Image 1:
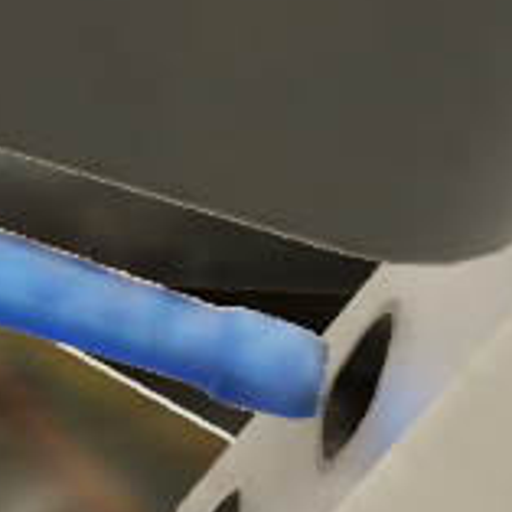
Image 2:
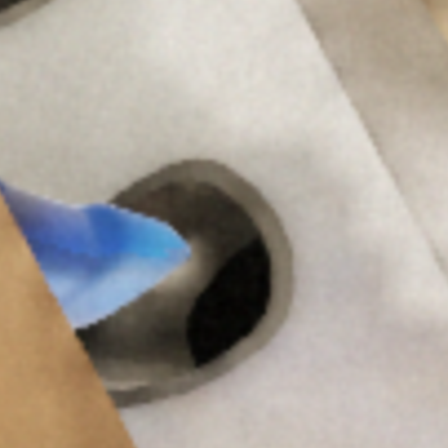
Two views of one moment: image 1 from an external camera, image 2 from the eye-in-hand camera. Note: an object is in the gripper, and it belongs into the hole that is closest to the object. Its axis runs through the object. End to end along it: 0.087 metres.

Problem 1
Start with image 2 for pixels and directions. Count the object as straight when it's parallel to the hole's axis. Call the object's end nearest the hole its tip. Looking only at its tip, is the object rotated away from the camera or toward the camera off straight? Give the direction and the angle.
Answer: Toward the camera, 11°

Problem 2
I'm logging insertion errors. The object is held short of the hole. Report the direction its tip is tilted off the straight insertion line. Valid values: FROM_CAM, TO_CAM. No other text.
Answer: TO_CAM
